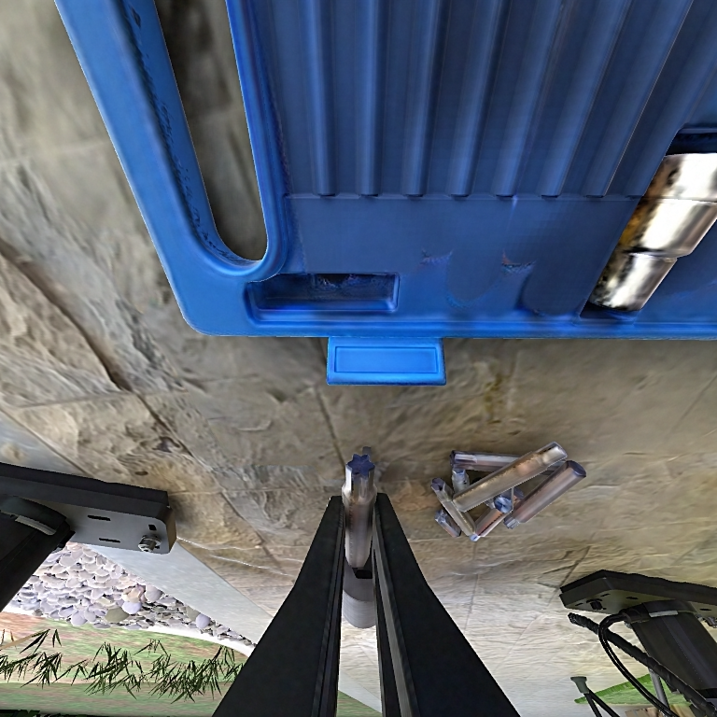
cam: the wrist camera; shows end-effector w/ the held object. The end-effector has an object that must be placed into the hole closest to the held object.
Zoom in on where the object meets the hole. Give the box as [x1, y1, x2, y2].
[300, 480, 420, 600]
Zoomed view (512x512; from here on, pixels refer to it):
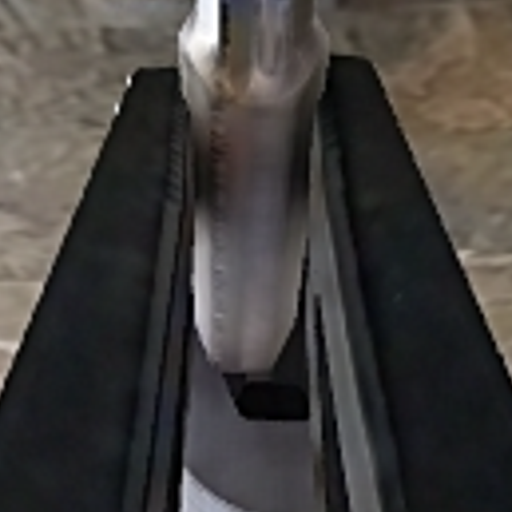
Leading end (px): (243, 318)
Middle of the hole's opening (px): (275, 346)
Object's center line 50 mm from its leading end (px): (252, 104)
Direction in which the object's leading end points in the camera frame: [-0.02, 0.80, 0.60]
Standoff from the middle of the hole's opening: 1.3 mm
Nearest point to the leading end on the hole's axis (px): (276, 341)
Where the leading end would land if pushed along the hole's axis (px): (243, 323)
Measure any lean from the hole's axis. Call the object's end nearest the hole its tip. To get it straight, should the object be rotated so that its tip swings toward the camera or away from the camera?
Toward the camera
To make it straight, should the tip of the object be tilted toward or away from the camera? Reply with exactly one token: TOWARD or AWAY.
TOWARD
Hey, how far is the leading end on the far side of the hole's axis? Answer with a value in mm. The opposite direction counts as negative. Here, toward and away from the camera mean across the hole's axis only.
1.9
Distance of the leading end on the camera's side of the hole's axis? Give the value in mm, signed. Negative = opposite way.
-1.9
